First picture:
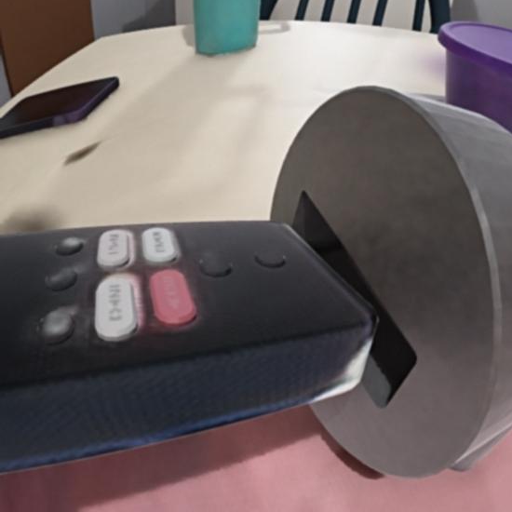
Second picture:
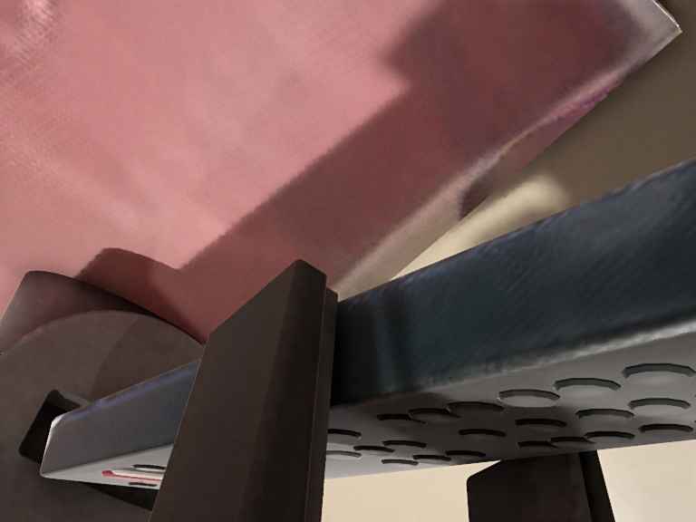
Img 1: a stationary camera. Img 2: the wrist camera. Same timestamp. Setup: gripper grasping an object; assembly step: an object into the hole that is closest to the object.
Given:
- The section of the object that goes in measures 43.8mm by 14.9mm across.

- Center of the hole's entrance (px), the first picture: [335, 291]
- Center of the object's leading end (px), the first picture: [319, 291]
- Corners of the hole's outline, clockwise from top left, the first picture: [303, 184], [421, 355], [383, 415], [285, 251]
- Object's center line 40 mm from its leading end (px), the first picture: [110, 316]
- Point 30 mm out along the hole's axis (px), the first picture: [187, 317]
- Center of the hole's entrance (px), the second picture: [120, 457]
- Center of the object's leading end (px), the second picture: [126, 457]
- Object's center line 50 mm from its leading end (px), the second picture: [218, 437]
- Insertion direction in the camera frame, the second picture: [-0.59, 0.32, 0.74]
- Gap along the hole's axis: 3.5 mm
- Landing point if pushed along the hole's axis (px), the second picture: [121, 459]
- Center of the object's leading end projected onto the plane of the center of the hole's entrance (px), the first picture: [334, 288]
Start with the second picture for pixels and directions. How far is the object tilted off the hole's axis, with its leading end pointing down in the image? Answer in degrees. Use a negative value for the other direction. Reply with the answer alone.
-2
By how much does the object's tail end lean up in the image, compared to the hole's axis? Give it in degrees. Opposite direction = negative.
-2
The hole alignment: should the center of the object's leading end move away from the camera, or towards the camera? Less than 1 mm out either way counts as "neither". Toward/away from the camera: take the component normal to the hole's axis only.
neither
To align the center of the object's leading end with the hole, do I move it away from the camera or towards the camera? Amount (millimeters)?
Towards, 0.2 mm
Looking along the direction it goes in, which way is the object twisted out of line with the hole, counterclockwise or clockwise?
It's twisted 16° counterclockwise out of line.
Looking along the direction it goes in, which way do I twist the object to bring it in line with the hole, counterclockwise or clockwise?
Twist it 16° clockwise.
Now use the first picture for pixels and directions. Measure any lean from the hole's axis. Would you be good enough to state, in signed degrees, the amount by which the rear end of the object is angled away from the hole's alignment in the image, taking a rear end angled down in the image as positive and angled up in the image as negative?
-2°
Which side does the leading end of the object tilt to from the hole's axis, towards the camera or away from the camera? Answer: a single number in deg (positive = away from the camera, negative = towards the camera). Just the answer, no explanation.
1
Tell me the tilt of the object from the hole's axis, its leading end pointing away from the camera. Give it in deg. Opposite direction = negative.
1
